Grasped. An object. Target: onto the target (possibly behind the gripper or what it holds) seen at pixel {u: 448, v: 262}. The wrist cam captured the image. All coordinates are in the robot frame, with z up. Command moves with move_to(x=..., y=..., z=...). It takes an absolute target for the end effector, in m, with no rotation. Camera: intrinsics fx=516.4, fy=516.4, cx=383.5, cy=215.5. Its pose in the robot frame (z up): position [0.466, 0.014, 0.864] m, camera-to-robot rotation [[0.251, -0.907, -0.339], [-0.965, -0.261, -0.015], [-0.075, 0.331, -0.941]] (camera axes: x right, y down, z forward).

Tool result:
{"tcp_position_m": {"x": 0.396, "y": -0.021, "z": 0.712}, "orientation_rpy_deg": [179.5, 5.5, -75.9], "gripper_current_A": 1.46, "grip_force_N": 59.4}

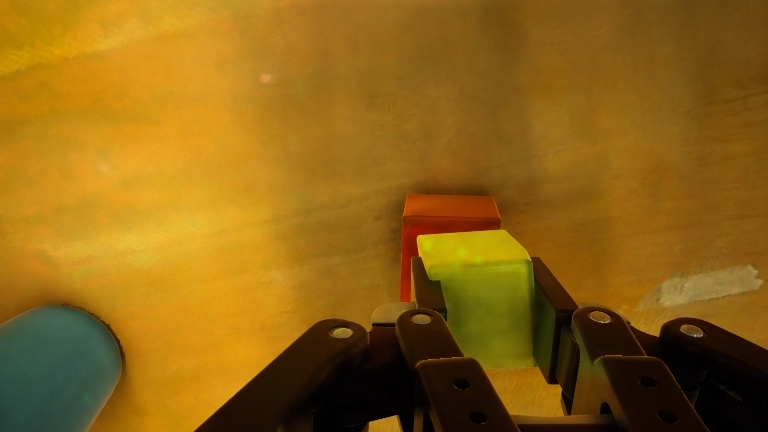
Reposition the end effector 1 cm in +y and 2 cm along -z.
move_to(x=0.396, y=-0.011, z=0.692)

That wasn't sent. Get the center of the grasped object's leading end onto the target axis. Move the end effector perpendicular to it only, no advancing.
move_to(x=0.390, y=-0.018, z=0.712)
